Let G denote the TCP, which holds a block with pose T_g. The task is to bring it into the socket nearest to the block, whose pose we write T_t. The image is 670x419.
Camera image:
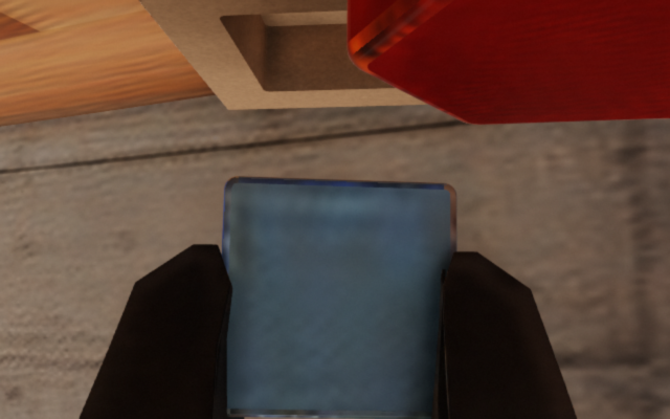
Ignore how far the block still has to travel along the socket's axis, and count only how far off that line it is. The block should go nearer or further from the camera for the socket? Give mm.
Further, 12.2 mm.

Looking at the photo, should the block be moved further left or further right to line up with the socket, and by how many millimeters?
Further right, 1.9 mm

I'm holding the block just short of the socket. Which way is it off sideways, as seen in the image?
Left.
